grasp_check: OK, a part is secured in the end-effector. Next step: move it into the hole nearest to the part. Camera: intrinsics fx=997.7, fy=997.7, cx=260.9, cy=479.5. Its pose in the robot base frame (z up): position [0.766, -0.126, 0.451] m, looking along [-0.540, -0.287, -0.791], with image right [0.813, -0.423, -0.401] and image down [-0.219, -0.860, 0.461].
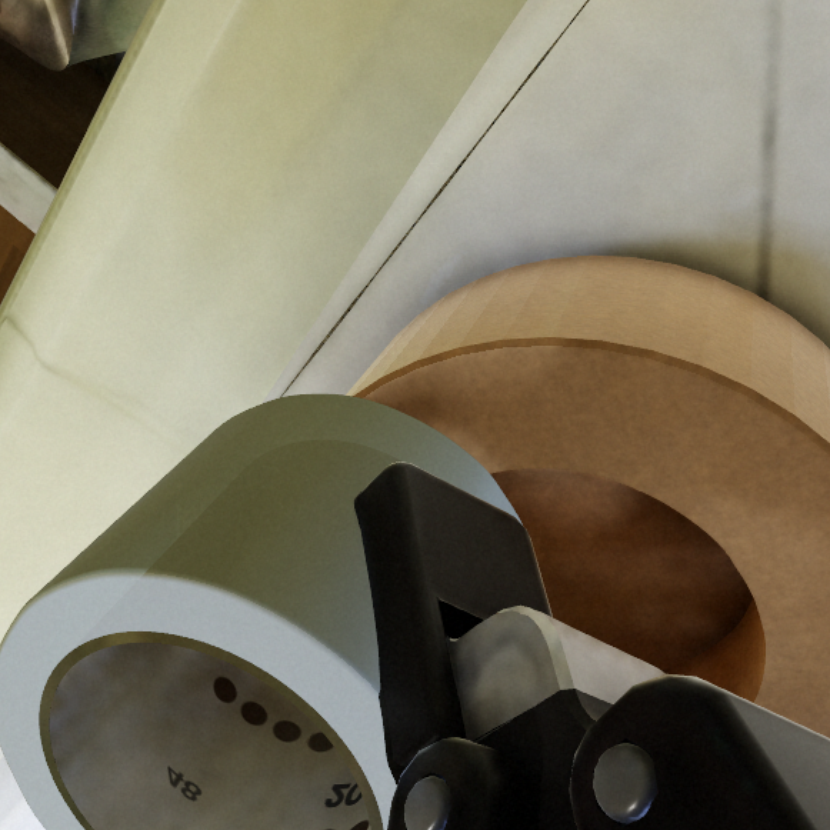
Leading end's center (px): [345, 569]
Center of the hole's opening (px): [553, 637]
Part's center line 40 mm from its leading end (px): [230, 747]
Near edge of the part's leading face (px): [403, 408]
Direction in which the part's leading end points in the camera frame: [0.40, -0.45, 0.80]
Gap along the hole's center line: 12.0 mm
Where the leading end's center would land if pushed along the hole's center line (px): [370, 529]
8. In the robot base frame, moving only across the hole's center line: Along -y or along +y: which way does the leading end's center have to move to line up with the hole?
-y
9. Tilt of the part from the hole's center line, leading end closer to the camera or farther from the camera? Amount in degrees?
Farther, 1 degree
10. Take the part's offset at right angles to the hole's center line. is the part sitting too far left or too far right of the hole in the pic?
too far left
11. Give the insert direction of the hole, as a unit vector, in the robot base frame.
[0.00, 0.00, -1.00]
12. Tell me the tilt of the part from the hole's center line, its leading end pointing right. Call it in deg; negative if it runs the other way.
0
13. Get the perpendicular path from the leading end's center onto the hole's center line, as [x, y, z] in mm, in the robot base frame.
[21.2, -24.6, 0.0]
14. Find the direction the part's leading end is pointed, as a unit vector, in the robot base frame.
[0.00, -0.02, -1.00]
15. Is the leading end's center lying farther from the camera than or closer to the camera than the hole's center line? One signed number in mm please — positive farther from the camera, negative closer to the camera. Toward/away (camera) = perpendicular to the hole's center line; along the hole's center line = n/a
-4.6
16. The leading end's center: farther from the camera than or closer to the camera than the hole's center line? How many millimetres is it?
Closer, 4.6 mm
